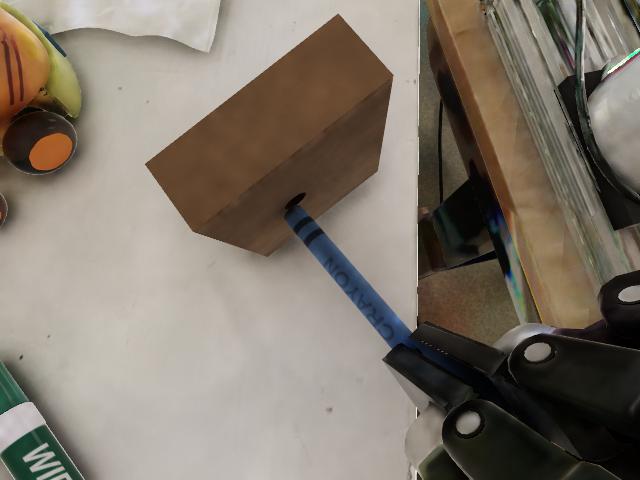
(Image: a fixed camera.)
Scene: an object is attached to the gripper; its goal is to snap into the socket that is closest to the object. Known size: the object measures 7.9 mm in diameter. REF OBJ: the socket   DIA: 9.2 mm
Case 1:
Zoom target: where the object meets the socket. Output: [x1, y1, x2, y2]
[230, 160, 360, 290]
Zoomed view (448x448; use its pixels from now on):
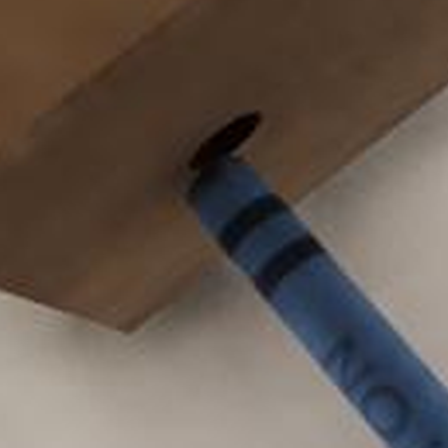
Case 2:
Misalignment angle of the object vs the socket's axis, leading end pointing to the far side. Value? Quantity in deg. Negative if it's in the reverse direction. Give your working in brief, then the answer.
If it were straight, the object would be seen about 75° from end-on
It's seen about 65° from end-on
Its back end leans 75 - 65 = 10° to the near side, so its leading end points to the far side
Answer: 10
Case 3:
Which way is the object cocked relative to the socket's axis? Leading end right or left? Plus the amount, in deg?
left, 3 degrees
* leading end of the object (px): [212, 179]
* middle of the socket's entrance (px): [225, 141]
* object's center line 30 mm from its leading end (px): [402, 401]
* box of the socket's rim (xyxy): [189, 111, 261, 170]
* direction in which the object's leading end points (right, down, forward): [-0.62, -0.72, 0.33]
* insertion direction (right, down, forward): [-0.61, -0.78, 0.16]
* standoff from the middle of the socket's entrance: 2.4 mm
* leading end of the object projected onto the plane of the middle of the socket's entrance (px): [198, 161]
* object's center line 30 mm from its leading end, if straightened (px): [395, 416]
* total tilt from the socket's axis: 11 degrees
